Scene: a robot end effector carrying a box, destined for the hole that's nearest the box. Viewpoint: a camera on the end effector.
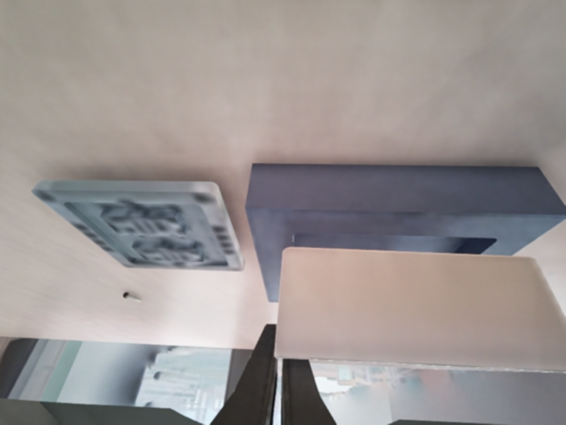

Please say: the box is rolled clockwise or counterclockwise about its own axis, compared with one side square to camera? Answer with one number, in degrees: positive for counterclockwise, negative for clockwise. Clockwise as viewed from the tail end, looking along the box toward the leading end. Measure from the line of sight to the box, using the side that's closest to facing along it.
-17.8
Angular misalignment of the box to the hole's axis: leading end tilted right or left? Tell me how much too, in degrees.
Right, 1.4 deg
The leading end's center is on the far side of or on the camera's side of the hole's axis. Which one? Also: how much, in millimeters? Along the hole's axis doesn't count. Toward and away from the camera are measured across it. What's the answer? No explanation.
Camera's side, 24 mm
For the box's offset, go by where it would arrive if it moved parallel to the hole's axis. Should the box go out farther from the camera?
Yes
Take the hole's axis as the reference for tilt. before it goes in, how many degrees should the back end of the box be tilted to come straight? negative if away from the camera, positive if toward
+5.6°
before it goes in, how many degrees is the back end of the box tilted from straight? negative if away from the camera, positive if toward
-5.6°
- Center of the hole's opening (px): (370, 275)
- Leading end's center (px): (373, 284)
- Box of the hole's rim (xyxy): [292, 232, 500, 302]
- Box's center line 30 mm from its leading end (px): (382, 357)
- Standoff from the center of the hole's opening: 14 mm
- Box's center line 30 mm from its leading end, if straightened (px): (383, 356)
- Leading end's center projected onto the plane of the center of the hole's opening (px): (369, 256)
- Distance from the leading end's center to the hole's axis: 24 mm
